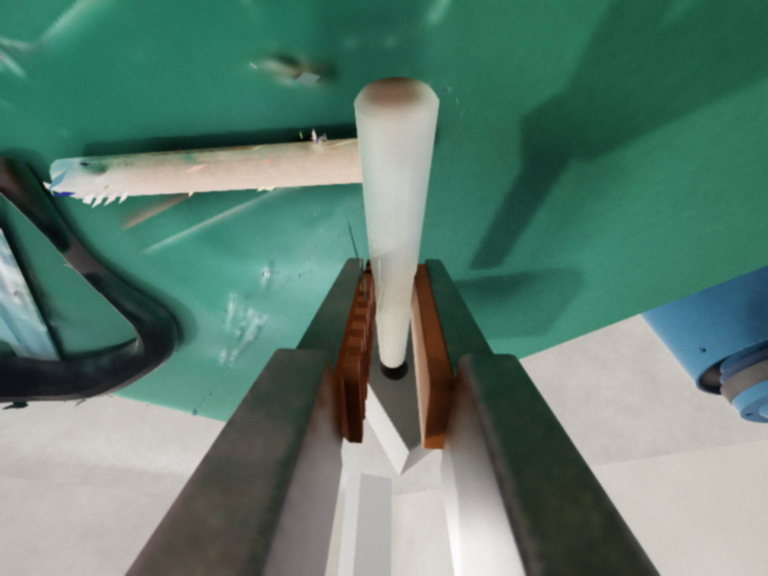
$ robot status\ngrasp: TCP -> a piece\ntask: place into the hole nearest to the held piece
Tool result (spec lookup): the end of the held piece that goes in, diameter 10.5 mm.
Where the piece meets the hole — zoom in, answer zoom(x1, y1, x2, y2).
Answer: zoom(320, 280, 460, 420)
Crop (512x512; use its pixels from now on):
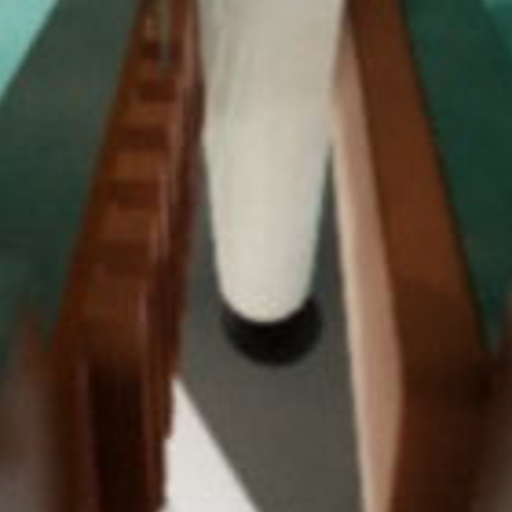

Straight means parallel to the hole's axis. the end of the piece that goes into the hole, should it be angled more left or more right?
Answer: left

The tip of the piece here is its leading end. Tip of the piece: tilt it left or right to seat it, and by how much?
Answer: Left by 2°

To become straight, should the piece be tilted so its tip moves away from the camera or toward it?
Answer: It should be tilted so its tip moves toward the camera.

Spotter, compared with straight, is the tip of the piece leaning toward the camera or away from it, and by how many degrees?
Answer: Away from the camera, 12°

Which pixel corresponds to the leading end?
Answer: (264, 278)

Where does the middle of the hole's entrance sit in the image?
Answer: (272, 319)

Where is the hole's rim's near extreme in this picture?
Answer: (267, 363)

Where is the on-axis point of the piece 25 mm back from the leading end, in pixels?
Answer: (266, 190)

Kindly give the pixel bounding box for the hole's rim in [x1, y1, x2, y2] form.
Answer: [226, 278, 319, 363]

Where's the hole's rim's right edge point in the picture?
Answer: (318, 326)

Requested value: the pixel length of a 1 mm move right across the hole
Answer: 8.2

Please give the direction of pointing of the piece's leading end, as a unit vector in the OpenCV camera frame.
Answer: [0.02, 0.54, 0.84]

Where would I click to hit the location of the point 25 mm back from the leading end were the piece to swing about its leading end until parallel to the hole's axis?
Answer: (281, 146)

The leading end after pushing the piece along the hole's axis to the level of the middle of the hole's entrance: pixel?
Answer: (260, 317)

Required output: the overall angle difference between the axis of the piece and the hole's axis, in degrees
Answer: 12
